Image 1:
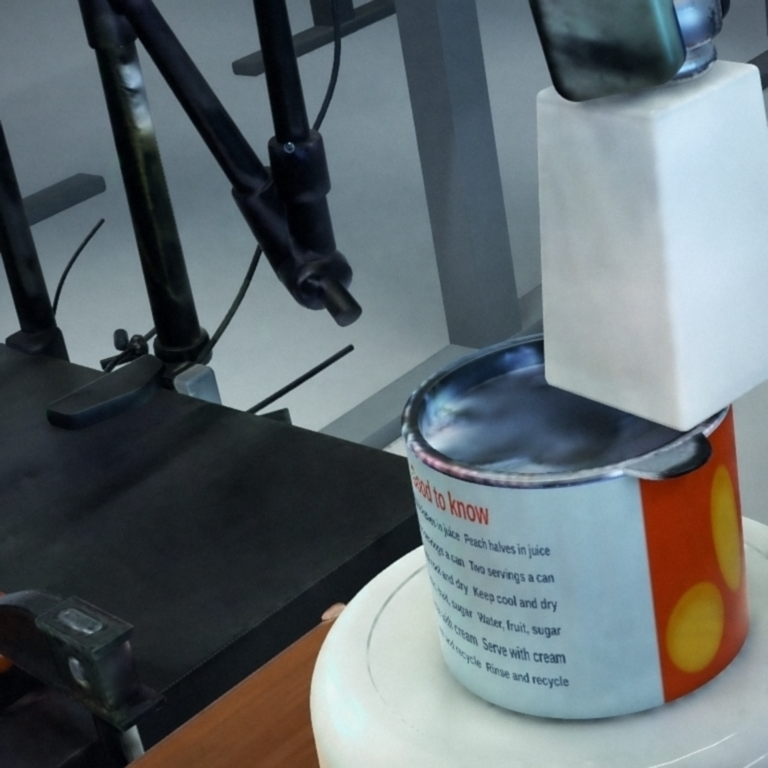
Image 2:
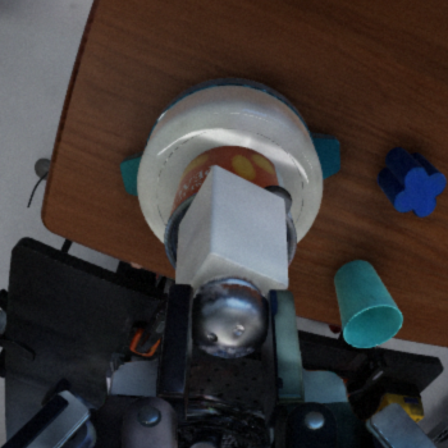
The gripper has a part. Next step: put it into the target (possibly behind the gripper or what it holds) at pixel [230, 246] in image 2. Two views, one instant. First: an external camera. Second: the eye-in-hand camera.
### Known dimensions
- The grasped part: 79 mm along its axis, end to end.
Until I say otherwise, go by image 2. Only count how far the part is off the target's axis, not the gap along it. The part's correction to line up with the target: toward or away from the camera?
Away
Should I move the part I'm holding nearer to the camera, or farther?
I should move it farther.
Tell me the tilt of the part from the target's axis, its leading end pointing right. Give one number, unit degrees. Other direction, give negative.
0
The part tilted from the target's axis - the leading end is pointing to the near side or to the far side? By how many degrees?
far side, 2°
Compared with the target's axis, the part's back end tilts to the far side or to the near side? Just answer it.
near side
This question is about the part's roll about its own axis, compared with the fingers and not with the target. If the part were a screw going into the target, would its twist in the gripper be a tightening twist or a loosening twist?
It would be a tightening twist of 24 degrees.
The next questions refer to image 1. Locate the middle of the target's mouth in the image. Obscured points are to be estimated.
[563, 397]
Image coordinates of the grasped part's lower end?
[673, 372]
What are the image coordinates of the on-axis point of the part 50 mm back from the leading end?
[655, 120]
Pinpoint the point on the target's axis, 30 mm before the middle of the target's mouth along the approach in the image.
[544, 256]
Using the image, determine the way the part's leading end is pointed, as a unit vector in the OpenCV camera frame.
[0.14, 0.88, 0.44]
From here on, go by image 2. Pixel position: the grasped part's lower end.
[231, 212]
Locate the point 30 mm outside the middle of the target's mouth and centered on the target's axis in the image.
[229, 286]
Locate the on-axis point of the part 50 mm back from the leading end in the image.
[230, 282]
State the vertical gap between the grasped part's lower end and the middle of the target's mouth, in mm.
5.9 mm
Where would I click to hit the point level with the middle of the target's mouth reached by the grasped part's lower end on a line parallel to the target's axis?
[231, 206]
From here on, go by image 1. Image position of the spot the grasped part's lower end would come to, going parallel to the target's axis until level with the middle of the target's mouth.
[676, 400]
